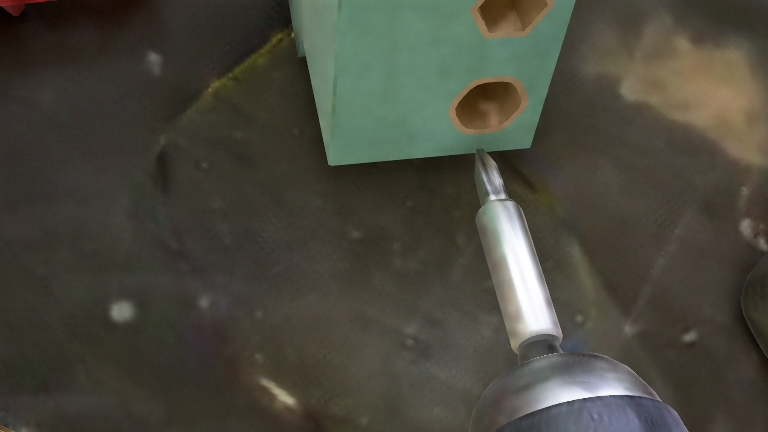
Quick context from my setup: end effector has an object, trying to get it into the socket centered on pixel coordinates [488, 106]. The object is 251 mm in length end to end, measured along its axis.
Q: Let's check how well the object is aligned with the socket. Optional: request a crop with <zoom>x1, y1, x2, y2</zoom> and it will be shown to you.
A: <zoom>360, 40, 630, 310</zoom>
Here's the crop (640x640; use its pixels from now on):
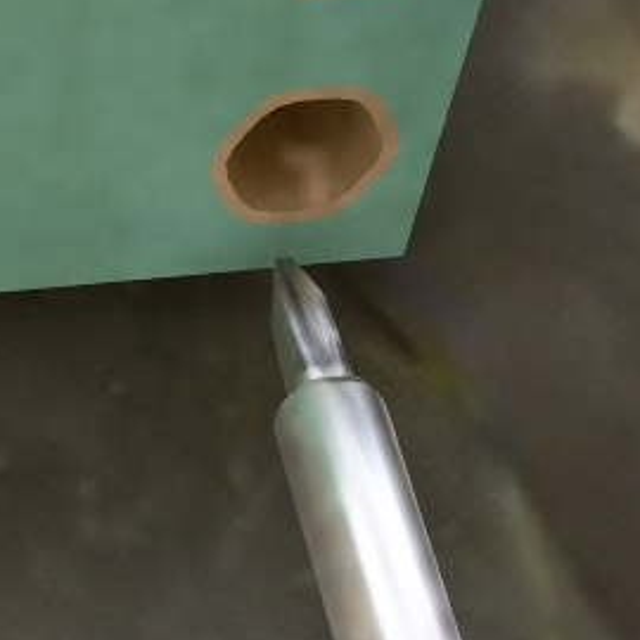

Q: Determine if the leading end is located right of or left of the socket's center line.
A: left

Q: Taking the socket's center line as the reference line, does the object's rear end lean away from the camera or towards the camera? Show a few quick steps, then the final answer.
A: If it were straight, the object would be seen about 51° from end-on
It's seen about 47° from end-on
Its rear end leans 51 - 47 = 4° towards the camera, so its leading end points away from the camera
=> towards

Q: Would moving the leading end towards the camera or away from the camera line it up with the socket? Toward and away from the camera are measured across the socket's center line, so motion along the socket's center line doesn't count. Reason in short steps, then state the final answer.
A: Leading end at (281, 259), socket at (304, 156)
Gap along the axis ≈ 2.3 mm
Pushed straight in, it lands at (275, 240)
Its miss has a component of 68.9 px away from the camera
Scale that way ≈ 7.31 px/mm
Offset = 68.9 / 7.31 = 9.4 mm
=> towards

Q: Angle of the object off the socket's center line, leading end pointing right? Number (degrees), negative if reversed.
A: 1

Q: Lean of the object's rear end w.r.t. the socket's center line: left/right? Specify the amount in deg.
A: left, 1°
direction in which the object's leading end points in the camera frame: [-0.16, -0.75, 0.64]
